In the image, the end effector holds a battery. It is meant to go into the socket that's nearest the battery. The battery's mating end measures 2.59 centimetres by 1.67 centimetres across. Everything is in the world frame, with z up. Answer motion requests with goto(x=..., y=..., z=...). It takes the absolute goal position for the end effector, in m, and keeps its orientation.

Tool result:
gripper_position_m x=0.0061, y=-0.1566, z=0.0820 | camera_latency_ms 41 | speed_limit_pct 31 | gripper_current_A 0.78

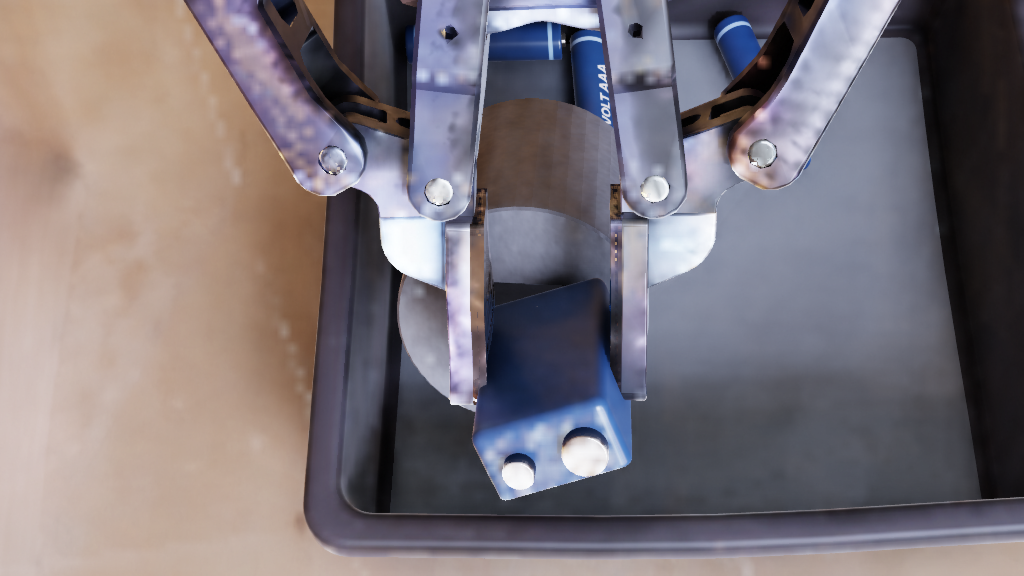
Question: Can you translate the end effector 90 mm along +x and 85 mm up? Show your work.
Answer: Now at x=0.0061, y=-0.1566, z=0.0820
Move by x=0.0900, y=0.0000, z=0.0850
x: 0.0061 + 0.0900 = 0.0961
y: -0.1566 + 0.0000 = -0.1566
z: 0.0820 + 0.0850 = 0.1670
=> goto(x=0.0961, y=-0.1566, z=0.1670)
